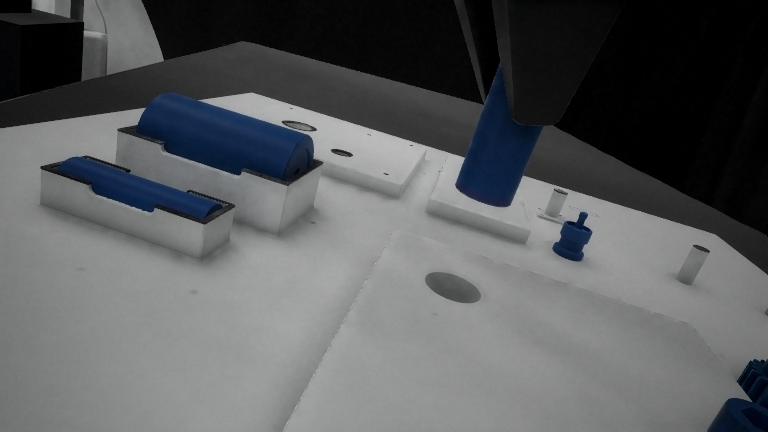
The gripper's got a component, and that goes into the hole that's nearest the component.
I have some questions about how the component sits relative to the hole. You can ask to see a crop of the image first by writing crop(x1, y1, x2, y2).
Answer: crop(300, 90, 570, 360)
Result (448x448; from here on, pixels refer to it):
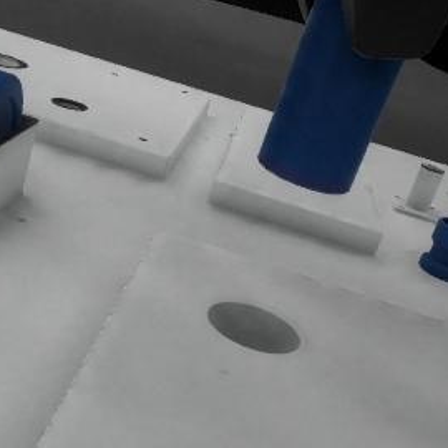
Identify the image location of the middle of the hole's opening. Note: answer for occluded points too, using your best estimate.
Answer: (253, 326)
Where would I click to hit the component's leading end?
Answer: (302, 175)
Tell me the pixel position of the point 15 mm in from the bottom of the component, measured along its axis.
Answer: (336, 90)
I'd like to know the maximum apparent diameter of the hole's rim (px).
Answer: 97 px
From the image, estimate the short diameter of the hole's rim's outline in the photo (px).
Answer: 41 px
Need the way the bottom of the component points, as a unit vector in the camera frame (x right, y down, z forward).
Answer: [-0.30, 0.90, 0.33]
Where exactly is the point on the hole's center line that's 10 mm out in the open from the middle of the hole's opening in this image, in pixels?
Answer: (271, 276)
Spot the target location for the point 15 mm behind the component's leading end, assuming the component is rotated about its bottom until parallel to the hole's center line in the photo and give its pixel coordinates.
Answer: (333, 89)
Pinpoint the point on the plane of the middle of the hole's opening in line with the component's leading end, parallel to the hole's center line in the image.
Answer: (250, 321)
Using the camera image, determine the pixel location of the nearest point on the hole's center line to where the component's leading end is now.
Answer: (306, 179)
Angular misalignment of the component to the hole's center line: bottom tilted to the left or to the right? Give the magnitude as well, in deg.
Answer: left, 2°
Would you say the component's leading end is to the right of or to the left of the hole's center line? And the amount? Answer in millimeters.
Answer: left, 0.9 mm
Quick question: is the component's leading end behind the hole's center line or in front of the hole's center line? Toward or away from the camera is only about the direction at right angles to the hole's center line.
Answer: behind
